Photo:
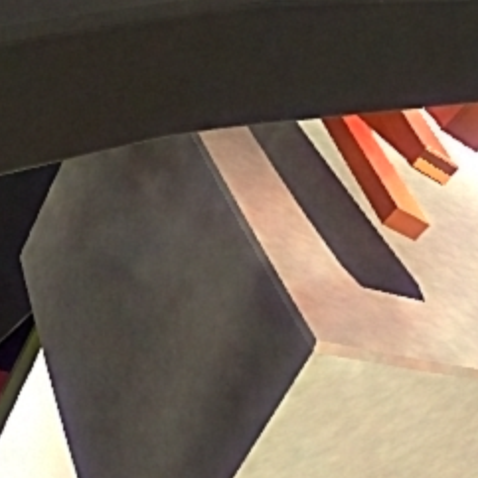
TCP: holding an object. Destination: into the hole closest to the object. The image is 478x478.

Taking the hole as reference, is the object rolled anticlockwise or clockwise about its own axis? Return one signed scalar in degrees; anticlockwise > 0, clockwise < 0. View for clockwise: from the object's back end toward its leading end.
0.5

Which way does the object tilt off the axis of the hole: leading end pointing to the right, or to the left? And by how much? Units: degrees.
11.0 degrees left

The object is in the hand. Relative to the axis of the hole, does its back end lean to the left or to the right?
Right

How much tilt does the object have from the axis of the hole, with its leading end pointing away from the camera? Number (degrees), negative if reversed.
-0.9

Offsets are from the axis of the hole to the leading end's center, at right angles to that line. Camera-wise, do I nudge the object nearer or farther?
nearer

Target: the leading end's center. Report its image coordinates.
(329, 117)

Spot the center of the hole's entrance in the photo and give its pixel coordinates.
(307, 173)

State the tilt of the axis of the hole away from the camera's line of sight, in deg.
71.3

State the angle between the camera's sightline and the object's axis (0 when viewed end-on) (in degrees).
75.9

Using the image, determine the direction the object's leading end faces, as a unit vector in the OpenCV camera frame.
[-0.67, 0.72, 0.17]

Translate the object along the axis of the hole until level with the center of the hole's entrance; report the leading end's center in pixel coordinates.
(301, 164)
